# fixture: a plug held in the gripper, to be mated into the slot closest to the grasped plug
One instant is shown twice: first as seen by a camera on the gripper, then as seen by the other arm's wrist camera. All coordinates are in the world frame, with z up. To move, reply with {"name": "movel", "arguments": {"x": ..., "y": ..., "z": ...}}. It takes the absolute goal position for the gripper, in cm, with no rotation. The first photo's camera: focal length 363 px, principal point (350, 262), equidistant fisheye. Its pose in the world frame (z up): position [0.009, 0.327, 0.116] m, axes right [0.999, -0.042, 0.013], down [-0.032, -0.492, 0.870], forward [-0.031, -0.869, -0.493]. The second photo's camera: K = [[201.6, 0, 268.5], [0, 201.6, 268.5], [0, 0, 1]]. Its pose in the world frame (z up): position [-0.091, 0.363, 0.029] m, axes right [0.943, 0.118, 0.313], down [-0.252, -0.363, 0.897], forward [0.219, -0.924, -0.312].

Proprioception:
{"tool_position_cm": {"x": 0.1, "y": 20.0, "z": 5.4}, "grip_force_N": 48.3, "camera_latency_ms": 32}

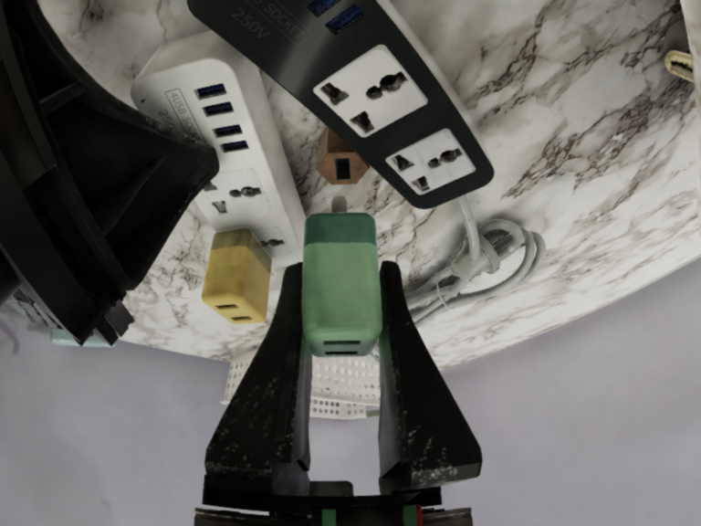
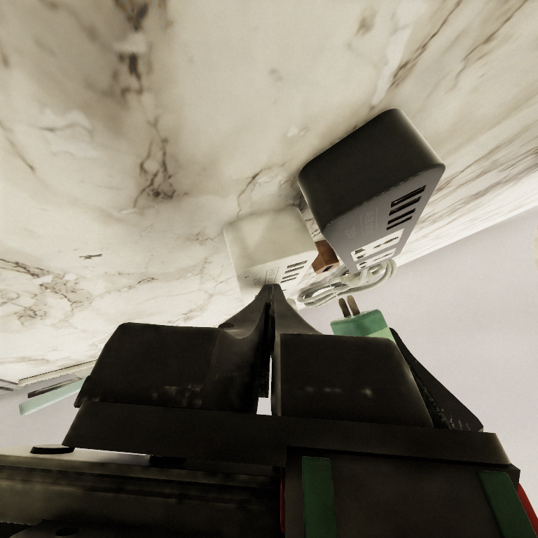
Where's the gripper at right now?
{"x": 0.1, "y": 20.0, "z": 5.4}
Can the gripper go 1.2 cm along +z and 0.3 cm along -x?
{"name": "movel", "arguments": {"x": -0.2, "y": 20.0, "z": 6.6}}
